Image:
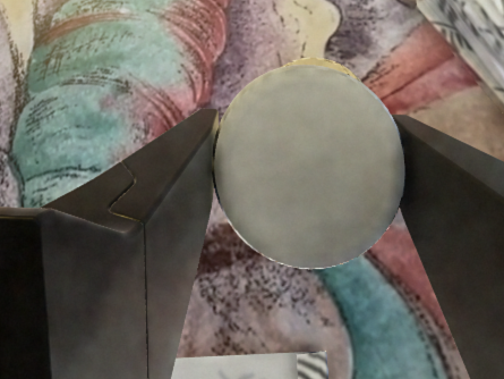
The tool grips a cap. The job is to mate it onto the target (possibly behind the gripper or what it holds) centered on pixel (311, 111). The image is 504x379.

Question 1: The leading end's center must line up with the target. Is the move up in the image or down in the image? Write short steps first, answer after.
Leading end at (304, 156), target at (311, 111)
Gap along the axis ≈ 40.3 mm
Pushed straight on, it lands at (316, 166)
Its miss has a component of 54.5 px down in the image
Scale that way ≈ 3.46 px/mm
Offset = 54.5 / 3.46 = 15.8 mm
Answer: Up

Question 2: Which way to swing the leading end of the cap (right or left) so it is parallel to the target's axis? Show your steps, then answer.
Leading end at (304, 156)
10 mm back along its center line: (310, 167)
If it were straight, that would be at (300, 152)
The difference has a component of 8.9 px right
At about 5.1 px/mm, that's 8.9 / 5.1 = 1.7 mm
Its upper end leans asin(1.7 / 10) = 10° that way, so its leading end points left
Answer: Right

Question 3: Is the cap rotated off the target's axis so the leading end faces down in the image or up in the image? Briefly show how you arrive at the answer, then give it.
Leading end at (304, 156)
10 mm back along its center line: (310, 167)
If it were straight, that would be at (300, 152)
The difference has a component of 14.3 px down in the image
At about 5.45 px/mm, that's 14.3 / 5.45 = 2.6 mm
Its upper end leans asin(2.6 / 10) = 15° that way, so its leading end points up in the image
Answer: Up

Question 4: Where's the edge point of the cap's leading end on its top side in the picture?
(302, 64)

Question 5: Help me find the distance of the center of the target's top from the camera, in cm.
14.8 cm

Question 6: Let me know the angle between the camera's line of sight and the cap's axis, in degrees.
13

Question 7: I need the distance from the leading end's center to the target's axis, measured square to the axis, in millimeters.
15.8
